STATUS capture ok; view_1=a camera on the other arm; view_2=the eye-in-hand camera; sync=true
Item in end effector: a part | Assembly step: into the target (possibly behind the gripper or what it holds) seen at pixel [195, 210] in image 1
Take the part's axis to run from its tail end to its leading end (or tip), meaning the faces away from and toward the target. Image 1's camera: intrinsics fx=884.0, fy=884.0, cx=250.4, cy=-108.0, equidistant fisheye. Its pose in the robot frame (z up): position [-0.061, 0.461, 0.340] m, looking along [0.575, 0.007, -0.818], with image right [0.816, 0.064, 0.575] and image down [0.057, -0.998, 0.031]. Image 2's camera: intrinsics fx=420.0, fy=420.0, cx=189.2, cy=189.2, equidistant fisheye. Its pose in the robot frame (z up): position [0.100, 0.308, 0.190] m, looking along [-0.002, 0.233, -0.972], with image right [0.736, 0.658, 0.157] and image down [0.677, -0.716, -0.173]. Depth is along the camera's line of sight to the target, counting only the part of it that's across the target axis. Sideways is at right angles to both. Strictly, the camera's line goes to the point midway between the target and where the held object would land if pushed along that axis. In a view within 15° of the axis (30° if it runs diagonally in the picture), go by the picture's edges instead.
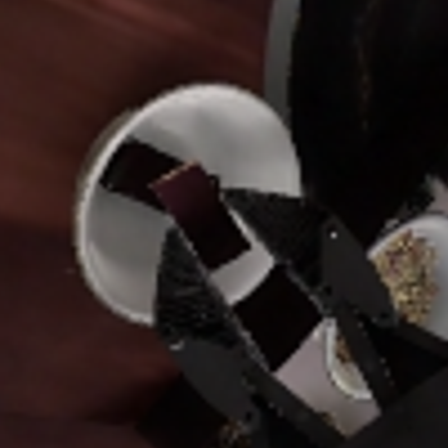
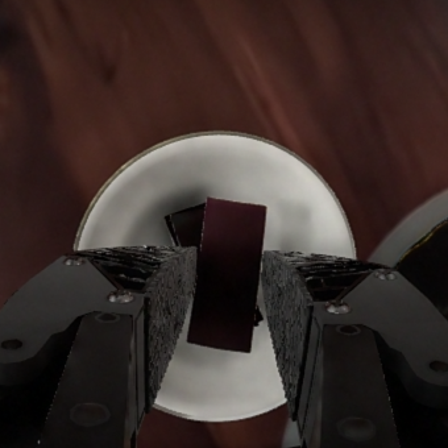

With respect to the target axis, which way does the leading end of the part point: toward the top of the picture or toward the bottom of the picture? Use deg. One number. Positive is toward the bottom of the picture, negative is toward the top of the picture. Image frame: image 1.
-12

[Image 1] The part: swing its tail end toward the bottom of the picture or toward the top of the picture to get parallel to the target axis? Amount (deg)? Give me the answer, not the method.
12 degrees up

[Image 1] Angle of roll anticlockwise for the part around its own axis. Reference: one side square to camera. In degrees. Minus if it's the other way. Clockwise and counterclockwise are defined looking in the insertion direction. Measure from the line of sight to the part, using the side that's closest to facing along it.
-3

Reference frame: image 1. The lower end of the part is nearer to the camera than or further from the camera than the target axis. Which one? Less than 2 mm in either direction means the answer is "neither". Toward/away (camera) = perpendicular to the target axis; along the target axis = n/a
neither

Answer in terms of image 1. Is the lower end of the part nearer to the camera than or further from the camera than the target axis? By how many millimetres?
1.2 mm nearer

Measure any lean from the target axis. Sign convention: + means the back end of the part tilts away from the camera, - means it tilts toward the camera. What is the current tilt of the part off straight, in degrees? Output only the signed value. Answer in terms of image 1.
-9
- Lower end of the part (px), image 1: (202, 216)
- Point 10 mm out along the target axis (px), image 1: (208, 218)
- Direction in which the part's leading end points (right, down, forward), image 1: [-0.36, -0.11, 0.93]
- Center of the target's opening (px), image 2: (225, 276)
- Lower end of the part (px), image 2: (228, 274)
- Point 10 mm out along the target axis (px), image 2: (232, 277)
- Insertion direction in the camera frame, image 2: [-0.16, 0.17, 0.97]
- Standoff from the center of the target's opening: 8.0 mm
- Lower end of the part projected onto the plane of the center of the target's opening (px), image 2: (223, 274)
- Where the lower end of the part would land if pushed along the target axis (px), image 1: (192, 210)
